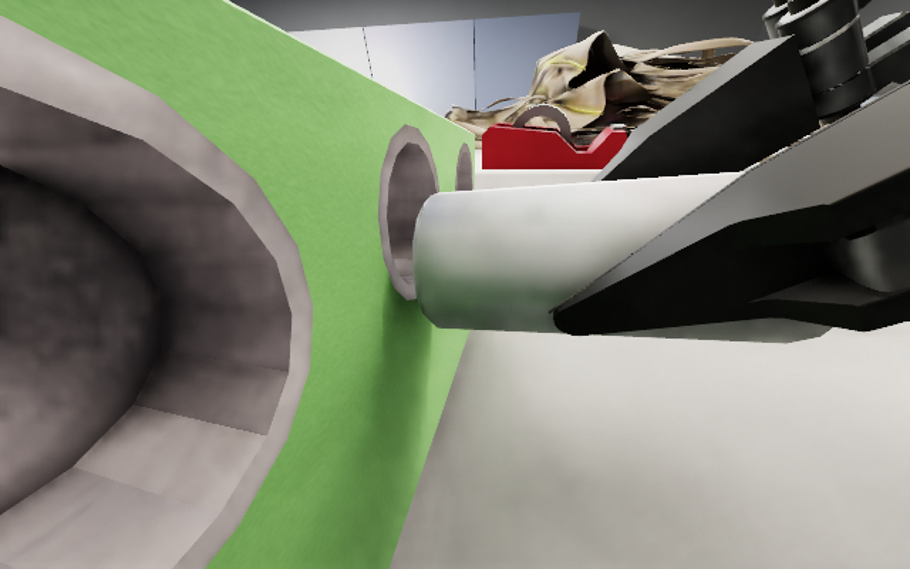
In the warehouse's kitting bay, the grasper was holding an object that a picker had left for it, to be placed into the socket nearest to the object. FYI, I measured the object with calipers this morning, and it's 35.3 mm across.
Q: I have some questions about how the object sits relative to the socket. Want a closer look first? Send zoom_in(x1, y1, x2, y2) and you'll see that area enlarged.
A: zoom_in(270, 140, 630, 500)
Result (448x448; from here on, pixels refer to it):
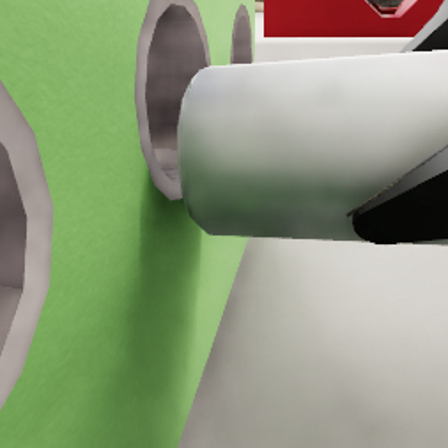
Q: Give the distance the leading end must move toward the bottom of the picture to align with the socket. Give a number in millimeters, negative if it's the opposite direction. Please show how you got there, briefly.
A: Leading end at (203, 152), socket at (184, 98)
Gap along the axis ≈ 4.2 mm
Pushed straight in, it lands at (185, 151)
Its miss has a component of 52.3 px toward the bottom of the picture
Scale that way ≈ 4.61 px/mm
Offset = 52.3 / 4.61 = 11.3 mm
Final answer: -11.3
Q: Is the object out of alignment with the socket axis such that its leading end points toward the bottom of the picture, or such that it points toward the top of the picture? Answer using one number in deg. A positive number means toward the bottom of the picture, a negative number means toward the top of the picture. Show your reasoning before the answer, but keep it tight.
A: Leading end at (203, 152)
30 mm back along its center line: (345, 150)
If it were straight, that would be at (345, 160)
The difference has a component of 9.9 px toward the top of the picture
At about 4.97 px/mm, that's 9.9 / 4.97 = 2.0 mm
Its tail end leans asin(2.0 / 30) = 4° that way, so its leading end points toward the bottom of the picture
Final answer: 4
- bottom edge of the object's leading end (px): (206, 228)
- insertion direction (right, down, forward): [-0.97, -0.07, 0.22]
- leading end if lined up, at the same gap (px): (203, 99)
